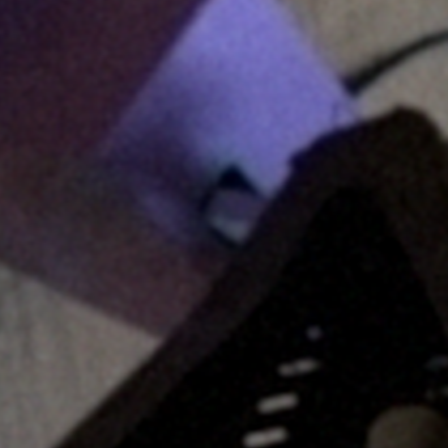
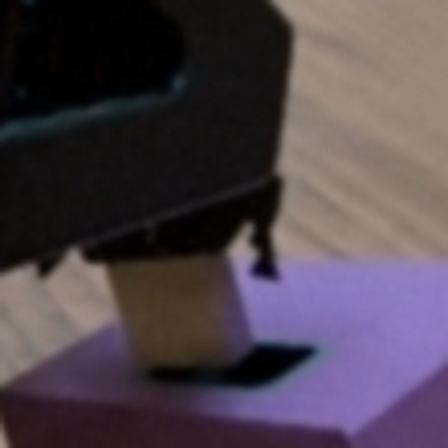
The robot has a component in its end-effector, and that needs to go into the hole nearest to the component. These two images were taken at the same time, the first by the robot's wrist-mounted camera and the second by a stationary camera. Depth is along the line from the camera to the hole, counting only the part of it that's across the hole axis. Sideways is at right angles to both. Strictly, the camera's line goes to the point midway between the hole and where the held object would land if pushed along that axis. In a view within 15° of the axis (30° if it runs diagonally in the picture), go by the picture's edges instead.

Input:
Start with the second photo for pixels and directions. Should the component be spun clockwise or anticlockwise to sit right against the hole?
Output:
clockwise
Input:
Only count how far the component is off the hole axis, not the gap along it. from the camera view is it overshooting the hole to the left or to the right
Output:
to the left
